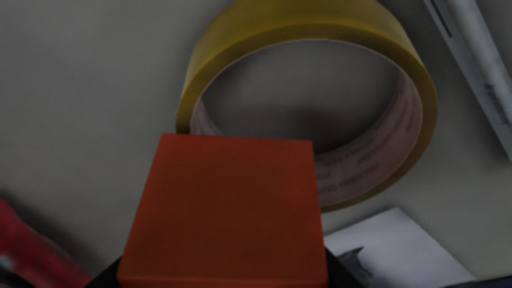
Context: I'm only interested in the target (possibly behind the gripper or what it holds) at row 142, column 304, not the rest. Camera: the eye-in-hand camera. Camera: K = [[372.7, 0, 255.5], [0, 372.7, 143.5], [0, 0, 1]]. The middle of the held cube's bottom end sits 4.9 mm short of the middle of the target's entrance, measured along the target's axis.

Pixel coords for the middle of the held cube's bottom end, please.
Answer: [235, 186]

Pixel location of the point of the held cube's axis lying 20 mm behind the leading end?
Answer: [232, 233]

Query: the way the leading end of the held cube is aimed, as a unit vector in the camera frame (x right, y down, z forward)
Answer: [0.00, -0.68, 0.73]

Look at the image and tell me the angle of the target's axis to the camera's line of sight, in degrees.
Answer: 43

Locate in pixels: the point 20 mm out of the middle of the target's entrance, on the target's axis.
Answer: [310, 186]

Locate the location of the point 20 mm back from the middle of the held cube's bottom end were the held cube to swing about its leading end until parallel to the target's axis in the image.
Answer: [232, 233]

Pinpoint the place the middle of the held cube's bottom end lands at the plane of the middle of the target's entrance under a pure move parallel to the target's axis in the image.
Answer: [235, 176]

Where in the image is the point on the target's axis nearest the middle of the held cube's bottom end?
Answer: [305, 152]

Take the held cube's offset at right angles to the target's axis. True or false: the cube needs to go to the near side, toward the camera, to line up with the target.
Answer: True

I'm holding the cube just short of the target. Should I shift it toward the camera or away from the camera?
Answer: I should shift it toward the camera.

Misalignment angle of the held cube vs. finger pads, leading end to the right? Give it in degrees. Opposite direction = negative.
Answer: 0

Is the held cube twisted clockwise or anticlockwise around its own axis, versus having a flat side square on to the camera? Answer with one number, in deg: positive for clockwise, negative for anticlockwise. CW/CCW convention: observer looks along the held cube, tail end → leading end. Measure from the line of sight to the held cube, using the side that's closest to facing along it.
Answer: -1

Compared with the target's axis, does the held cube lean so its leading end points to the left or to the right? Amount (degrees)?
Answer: 0°
